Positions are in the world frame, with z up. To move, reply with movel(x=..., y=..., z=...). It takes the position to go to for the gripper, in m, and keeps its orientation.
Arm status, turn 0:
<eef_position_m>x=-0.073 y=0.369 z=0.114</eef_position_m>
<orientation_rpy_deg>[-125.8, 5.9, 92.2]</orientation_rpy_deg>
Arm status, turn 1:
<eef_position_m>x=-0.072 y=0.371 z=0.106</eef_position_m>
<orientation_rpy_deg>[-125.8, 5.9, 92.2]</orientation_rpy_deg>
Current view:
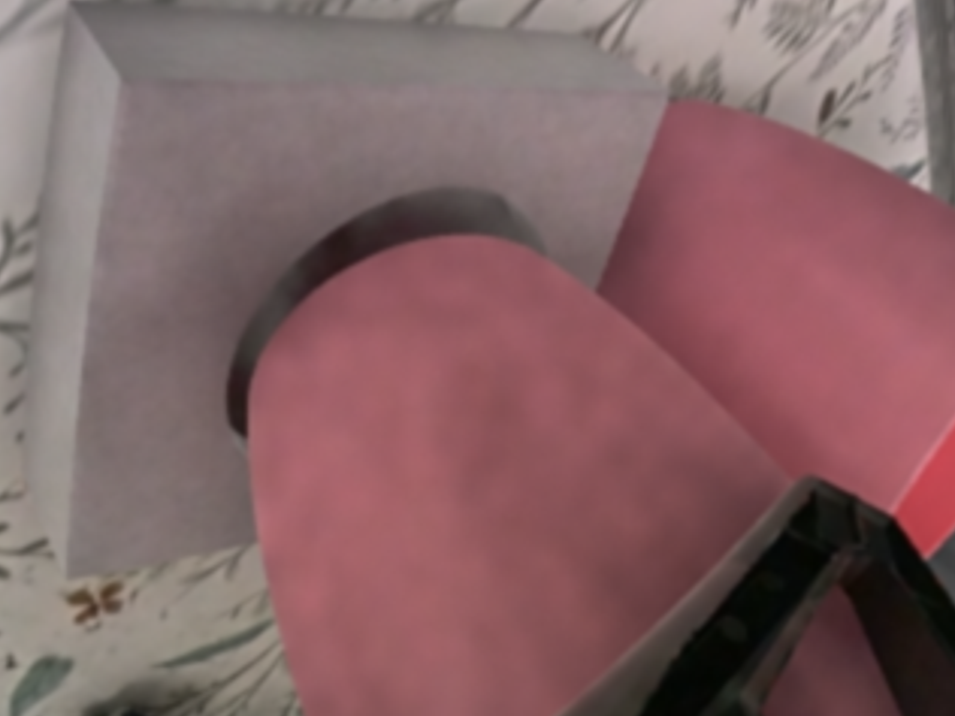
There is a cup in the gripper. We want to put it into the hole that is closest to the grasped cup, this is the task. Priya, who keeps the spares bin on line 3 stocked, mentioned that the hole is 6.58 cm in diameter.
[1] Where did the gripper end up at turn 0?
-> x=-0.073 y=0.369 z=0.114

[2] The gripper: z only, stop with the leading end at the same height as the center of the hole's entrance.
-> movel(x=-0.072, y=0.371, z=0.101)
